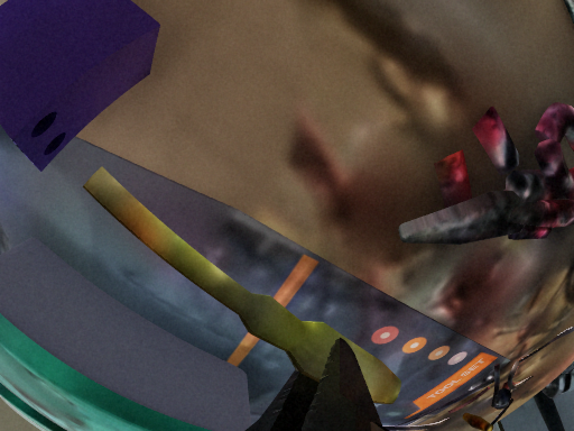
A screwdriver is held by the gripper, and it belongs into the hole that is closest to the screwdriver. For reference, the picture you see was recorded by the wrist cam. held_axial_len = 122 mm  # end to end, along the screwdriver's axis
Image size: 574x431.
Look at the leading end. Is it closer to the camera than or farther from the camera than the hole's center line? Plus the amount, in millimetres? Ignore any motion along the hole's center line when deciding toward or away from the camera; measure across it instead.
2.0 mm closer
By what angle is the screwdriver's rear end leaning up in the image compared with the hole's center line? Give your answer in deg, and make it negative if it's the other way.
0
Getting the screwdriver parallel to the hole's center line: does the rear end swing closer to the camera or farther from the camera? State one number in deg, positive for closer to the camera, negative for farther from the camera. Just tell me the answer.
1
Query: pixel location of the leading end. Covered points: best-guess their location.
(91, 175)
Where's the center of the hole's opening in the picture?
(44, 124)
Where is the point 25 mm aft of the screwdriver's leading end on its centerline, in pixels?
(172, 250)
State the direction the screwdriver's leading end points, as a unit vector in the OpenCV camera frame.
[-0.69, -0.65, -0.31]
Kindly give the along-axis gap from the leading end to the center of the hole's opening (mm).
20.4
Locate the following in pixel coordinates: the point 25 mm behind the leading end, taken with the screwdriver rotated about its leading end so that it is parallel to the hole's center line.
(172, 249)
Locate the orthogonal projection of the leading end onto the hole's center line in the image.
(93, 178)
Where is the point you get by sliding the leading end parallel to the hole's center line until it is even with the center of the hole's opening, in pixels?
(41, 121)
